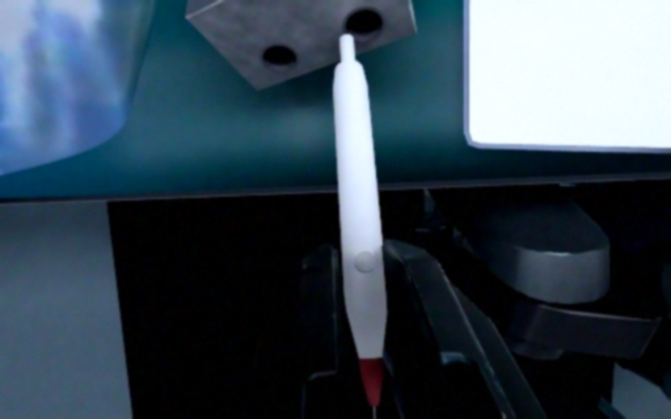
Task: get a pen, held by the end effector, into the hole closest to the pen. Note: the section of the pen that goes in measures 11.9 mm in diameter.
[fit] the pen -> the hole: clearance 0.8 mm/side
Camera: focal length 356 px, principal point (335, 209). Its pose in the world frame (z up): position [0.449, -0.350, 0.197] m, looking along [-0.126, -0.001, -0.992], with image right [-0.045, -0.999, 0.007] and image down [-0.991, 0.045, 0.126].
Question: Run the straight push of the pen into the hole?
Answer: Not yet. Move the pen 7 mm to the right and 2 mm nearer to the camera. Then slide it straight in.
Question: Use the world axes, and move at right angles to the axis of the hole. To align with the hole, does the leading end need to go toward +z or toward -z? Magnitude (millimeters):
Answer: +z, 2 mm
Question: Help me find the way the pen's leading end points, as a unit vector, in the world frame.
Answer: [0.89, 0.00, -0.46]
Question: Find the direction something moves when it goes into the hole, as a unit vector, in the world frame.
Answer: [0.88, 0.00, -0.48]
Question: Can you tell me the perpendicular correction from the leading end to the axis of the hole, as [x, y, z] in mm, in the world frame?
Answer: [1.3, -6.5, 2.4]
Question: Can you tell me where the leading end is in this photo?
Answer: (346, 39)
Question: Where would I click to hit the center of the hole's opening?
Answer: (364, 26)
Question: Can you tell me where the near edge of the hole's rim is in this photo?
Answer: (363, 9)
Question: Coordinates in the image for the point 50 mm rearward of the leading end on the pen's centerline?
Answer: (355, 161)
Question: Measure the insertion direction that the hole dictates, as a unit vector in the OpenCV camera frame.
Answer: [-0.04, -0.93, 0.37]
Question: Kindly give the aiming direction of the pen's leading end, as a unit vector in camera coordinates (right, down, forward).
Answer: [-0.04, -0.94, 0.35]
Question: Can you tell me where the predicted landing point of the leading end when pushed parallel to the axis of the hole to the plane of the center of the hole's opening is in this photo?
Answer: (346, 33)
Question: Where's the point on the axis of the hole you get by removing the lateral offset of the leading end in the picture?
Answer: (364, 32)
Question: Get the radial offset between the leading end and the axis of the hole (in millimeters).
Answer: 7 mm
